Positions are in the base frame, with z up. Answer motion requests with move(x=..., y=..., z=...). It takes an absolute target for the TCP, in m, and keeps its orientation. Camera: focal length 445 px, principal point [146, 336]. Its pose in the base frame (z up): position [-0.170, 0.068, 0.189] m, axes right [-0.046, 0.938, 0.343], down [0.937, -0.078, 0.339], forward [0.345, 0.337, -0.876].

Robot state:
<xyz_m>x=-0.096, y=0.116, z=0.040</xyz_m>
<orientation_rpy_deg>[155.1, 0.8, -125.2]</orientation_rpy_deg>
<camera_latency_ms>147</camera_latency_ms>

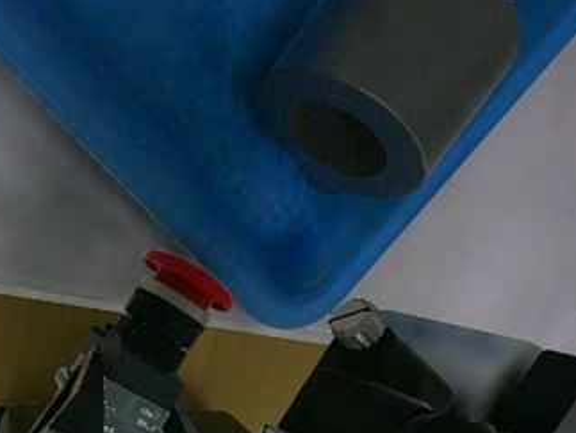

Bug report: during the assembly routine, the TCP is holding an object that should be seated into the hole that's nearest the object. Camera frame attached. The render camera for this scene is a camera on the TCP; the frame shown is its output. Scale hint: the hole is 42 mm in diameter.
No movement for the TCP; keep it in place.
move(x=-0.096, y=0.116, z=0.040)
